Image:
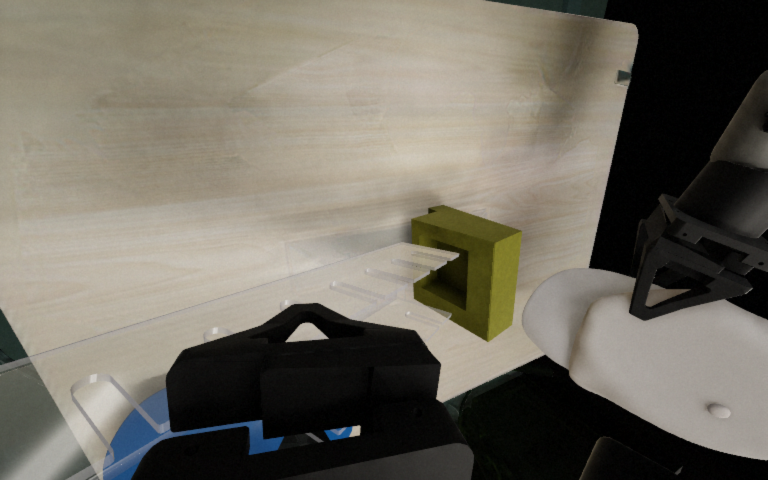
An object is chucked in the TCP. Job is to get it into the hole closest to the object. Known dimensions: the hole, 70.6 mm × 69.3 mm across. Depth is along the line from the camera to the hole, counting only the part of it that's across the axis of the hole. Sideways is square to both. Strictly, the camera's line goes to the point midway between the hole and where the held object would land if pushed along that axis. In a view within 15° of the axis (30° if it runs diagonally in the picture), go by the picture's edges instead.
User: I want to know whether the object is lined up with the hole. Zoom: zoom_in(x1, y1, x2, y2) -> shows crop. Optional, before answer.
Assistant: zoom_in(200, 50, 540, 390)
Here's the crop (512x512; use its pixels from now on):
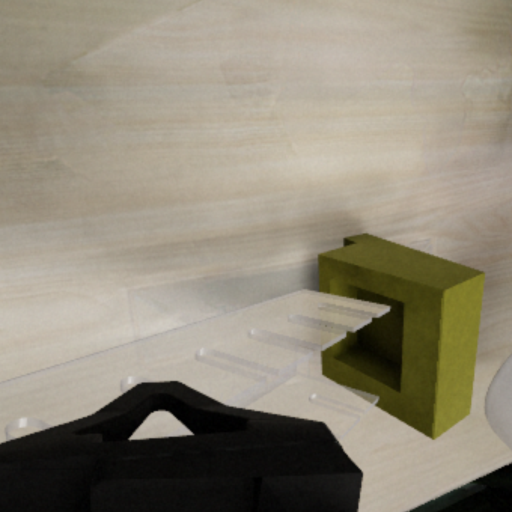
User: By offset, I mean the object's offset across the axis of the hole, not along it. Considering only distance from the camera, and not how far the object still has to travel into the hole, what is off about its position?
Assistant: It is too far from the camera
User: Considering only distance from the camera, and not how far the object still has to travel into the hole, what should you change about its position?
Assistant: Move it closer to the camera
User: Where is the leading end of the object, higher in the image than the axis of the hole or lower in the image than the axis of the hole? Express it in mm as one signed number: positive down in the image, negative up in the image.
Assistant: -1
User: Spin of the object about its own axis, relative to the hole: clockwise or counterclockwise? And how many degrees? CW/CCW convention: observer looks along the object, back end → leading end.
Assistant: 0 deg
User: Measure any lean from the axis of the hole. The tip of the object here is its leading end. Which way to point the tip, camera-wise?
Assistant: Toward the camera.
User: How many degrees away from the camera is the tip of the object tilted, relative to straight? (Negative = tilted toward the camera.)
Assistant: 24°
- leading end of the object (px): (338, 342)
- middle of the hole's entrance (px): (363, 332)
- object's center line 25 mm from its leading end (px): (322, 351)
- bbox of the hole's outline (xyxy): [329, 277, 404, 393]
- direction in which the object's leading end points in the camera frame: [0.53, -0.14, 0.84]
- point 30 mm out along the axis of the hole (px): (334, 346)
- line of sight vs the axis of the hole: 49 deg
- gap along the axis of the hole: 23 mm
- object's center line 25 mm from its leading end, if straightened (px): (311, 354)
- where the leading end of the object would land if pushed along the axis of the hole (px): (360, 332)
